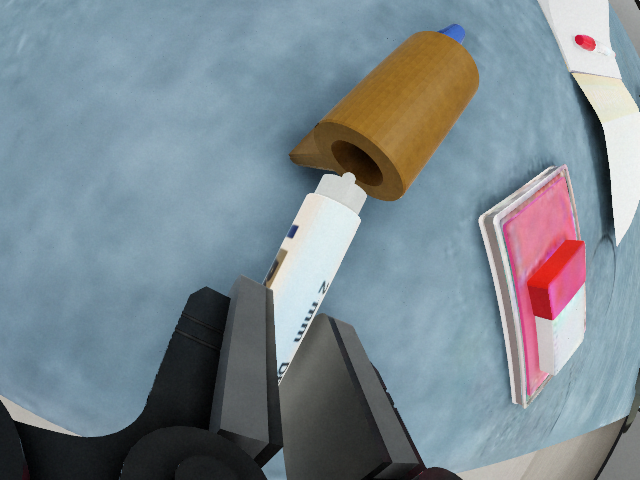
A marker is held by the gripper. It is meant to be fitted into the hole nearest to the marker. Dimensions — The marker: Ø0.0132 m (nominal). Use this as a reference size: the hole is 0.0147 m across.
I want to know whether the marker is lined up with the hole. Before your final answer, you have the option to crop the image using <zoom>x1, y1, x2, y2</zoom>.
<zoom>120, 80, 420, 380</zoom>
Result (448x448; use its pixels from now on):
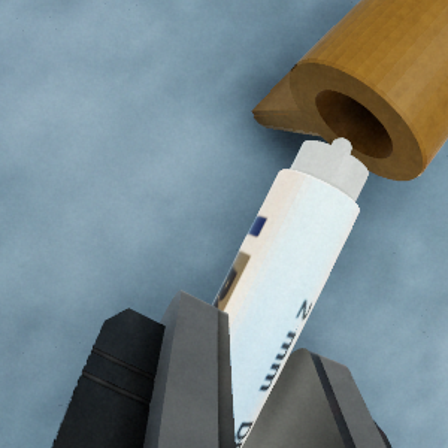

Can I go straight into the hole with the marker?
Not yet. Swing the marker's back end 13° to the left and 3° nearer to the camera, pivoting on its leading end. Then guide it straight in.

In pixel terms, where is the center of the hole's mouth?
(353, 125)

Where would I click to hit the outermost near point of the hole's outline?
(367, 108)

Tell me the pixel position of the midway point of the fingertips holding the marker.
(231, 410)

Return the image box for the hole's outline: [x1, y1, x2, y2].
[315, 90, 392, 158]

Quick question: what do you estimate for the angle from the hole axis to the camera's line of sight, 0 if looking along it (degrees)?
65°

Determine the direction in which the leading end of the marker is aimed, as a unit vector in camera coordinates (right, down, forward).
[0.44, -0.89, 0.10]

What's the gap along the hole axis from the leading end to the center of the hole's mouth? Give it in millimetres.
3 mm

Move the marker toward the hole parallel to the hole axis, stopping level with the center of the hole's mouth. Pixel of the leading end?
(355, 127)

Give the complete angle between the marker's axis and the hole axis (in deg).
13°
